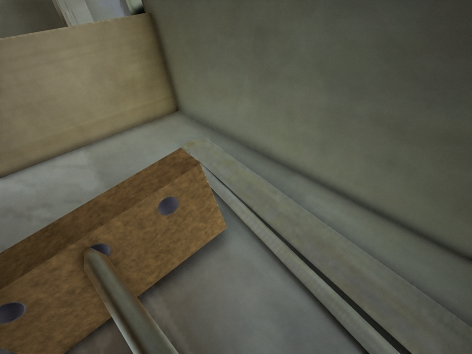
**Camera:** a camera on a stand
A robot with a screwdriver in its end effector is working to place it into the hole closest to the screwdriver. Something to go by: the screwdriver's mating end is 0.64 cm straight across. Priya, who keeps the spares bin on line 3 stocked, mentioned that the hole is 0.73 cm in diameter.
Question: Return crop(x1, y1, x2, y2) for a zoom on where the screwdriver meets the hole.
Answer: crop(10, 190, 170, 350)
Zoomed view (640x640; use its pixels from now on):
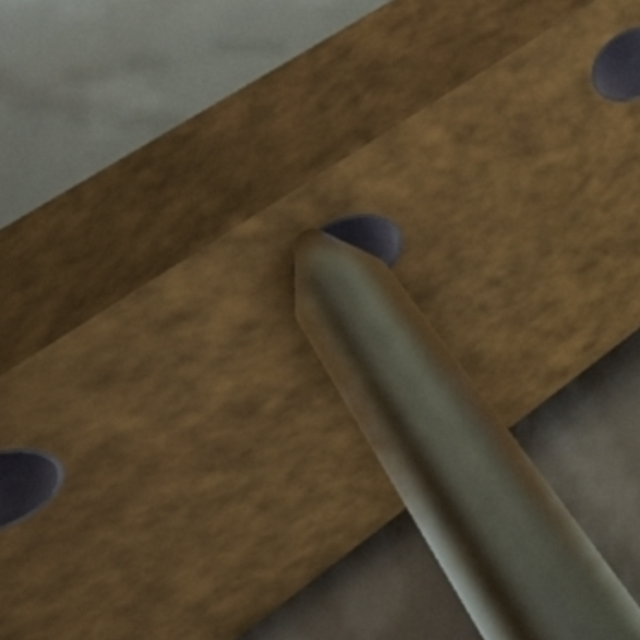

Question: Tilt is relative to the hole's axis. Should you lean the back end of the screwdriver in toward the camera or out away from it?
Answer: away

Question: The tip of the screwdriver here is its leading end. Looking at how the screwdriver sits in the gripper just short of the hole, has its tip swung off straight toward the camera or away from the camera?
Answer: Its tip has swung 4° away from the camera.

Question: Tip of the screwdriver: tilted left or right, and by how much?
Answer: Left by 10°

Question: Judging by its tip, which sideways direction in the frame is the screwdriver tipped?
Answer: Left

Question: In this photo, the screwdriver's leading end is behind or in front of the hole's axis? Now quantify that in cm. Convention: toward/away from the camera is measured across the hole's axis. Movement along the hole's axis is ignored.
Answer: in front, 0.40 cm

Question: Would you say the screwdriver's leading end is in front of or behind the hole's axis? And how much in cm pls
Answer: in front, 0.40 cm

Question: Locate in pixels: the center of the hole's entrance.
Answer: [349, 254]

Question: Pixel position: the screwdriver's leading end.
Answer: [308, 239]

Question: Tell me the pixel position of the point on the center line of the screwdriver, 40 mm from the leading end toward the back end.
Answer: [562, 616]

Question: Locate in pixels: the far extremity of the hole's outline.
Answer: [357, 286]

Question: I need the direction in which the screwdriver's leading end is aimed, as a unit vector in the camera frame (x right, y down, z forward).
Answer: [-0.72, -0.31, 0.62]

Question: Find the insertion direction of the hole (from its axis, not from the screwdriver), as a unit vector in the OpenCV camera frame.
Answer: [-0.59, -0.42, 0.69]

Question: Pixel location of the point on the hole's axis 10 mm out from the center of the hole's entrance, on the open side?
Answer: [375, 339]

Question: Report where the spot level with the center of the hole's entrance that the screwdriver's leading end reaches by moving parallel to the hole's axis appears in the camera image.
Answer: [305, 229]

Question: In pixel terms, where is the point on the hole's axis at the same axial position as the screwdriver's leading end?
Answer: [352, 264]
